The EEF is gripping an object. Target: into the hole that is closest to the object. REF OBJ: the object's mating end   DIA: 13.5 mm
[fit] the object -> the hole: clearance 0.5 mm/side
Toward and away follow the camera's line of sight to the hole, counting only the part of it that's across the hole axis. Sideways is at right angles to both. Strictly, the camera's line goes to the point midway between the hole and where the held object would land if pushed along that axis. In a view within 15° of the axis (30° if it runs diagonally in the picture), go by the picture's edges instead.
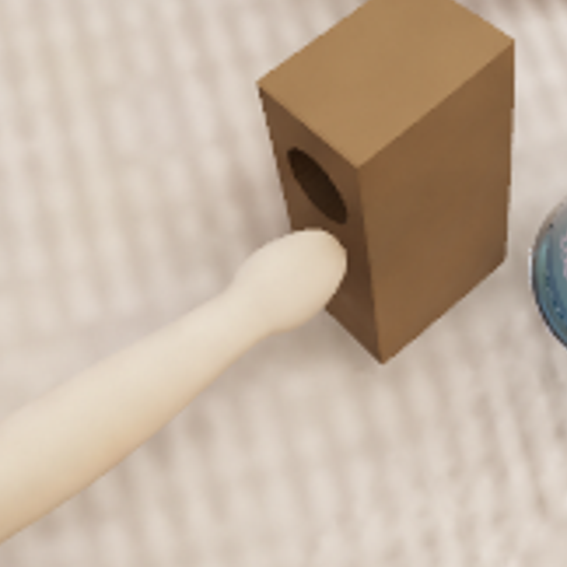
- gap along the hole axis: 3 mm
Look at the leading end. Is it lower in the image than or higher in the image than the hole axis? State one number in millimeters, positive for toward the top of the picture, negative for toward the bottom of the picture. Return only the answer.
-9
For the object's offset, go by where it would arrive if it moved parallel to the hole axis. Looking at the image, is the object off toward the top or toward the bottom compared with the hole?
It's off toward the bottom of the image.
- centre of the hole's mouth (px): (317, 186)
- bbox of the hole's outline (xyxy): [287, 148, 347, 224]
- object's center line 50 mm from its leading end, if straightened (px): (72, 436)
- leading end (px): (337, 244)
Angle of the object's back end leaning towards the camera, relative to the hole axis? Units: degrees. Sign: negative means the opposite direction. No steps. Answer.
+1
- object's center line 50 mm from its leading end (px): (72, 436)
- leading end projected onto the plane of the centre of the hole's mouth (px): (349, 234)
